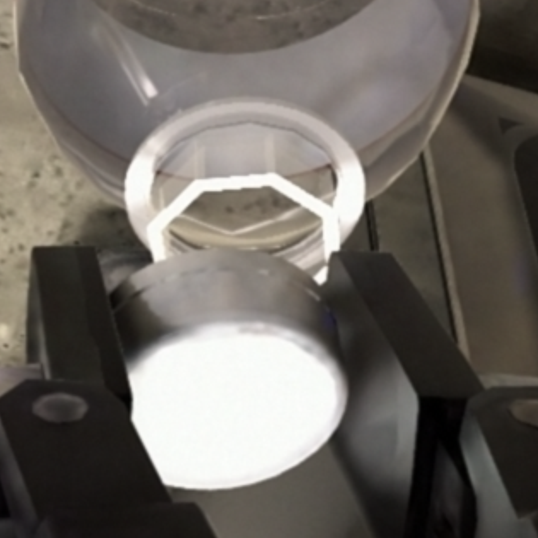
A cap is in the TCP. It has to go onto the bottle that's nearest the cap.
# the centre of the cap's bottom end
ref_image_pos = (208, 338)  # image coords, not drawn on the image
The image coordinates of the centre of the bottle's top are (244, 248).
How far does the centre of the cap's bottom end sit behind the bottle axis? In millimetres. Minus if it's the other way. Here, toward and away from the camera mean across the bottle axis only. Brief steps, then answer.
Leading end at (208, 338), bottle at (244, 248)
Gap along the axis ≈ 10.8 mm
Pushed straight on, it lands at (208, 273)
Its miss has a component of 24.5 px away from the viewer
Scale that way ≈ 6.23 px/mm
Offset = 24.5 / 6.23 = 3.9 mm
=> +3.9
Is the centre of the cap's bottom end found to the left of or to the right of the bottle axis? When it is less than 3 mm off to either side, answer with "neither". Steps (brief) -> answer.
Leading end at (208, 338), bottle at (244, 248)
Gap along the axis ≈ 10.8 mm
Pushed straight on, it lands at (208, 273)
Its miss has a component of 37.3 px to the left
Scale that way ≈ 8.54 px/mm
Offset = 37.3 / 8.54 = 4.4 mm
=> left
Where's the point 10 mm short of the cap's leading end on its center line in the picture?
(221, 403)
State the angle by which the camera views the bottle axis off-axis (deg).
42°
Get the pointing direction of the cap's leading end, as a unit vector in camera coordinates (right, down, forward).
[-0.01, -0.63, 0.78]
